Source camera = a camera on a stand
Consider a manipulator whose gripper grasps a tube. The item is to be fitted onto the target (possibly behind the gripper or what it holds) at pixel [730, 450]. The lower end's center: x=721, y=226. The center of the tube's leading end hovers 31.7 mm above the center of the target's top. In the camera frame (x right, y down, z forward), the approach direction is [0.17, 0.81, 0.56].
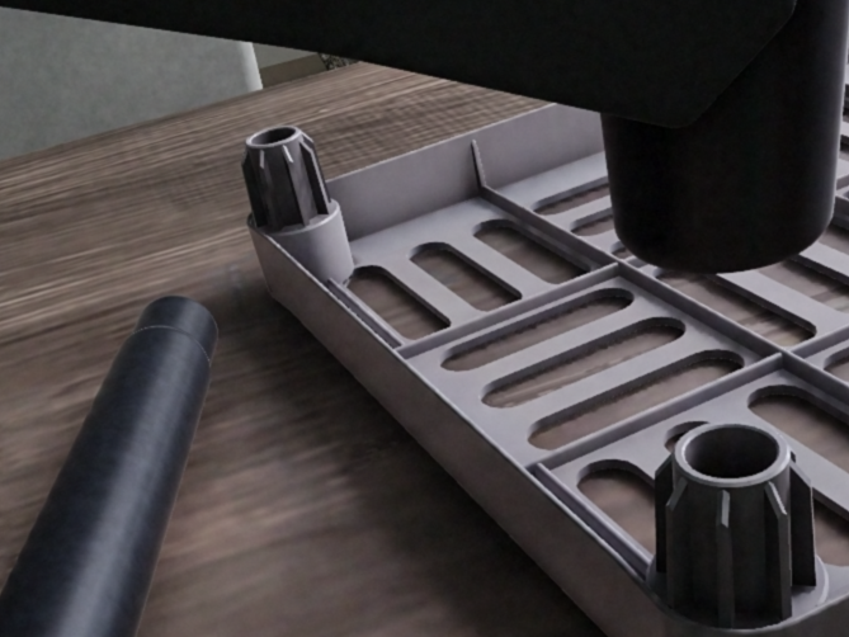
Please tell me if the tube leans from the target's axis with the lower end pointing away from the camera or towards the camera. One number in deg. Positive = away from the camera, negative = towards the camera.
+3
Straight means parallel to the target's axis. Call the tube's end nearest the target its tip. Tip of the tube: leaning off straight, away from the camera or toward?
Away
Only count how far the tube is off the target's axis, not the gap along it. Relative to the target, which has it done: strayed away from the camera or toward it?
toward
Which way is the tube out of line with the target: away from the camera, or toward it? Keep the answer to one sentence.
It is out of line toward the camera.
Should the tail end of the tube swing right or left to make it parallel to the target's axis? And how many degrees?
0 degrees
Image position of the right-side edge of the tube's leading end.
x=832, y=218
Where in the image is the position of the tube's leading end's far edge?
x=720, y=179
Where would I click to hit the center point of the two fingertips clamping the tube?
x=715, y=30
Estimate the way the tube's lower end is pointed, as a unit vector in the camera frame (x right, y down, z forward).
[0.18, 0.78, 0.60]
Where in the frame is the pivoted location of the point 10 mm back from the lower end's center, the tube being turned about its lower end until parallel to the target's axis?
x=719, y=136
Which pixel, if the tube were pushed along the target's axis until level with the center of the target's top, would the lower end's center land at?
x=725, y=463
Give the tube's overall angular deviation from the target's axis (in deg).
3 degrees
